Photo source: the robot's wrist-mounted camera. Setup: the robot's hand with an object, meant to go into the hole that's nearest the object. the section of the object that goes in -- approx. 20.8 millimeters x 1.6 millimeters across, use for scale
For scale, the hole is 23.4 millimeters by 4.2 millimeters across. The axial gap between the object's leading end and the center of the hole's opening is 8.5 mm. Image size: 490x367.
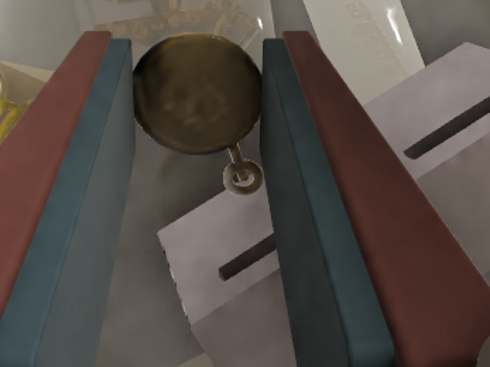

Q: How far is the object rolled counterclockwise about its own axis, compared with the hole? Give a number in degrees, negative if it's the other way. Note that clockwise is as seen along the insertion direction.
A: -17.5
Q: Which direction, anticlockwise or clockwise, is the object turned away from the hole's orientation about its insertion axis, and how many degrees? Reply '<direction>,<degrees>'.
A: clockwise,17.5
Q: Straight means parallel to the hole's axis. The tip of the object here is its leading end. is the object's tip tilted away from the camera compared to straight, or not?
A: yes
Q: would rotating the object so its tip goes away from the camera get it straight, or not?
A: no
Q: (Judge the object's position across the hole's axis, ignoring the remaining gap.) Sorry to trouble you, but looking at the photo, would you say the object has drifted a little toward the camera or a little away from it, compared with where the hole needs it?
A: away
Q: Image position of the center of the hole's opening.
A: x=278, y=238
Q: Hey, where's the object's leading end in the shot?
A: x=251, y=193
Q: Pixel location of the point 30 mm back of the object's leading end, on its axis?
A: x=170, y=47
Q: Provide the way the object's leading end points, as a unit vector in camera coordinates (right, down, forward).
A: [0.42, 0.82, 0.38]
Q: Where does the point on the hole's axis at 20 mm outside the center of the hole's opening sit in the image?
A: x=227, y=144
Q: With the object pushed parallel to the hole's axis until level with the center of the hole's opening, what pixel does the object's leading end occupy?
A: x=272, y=230
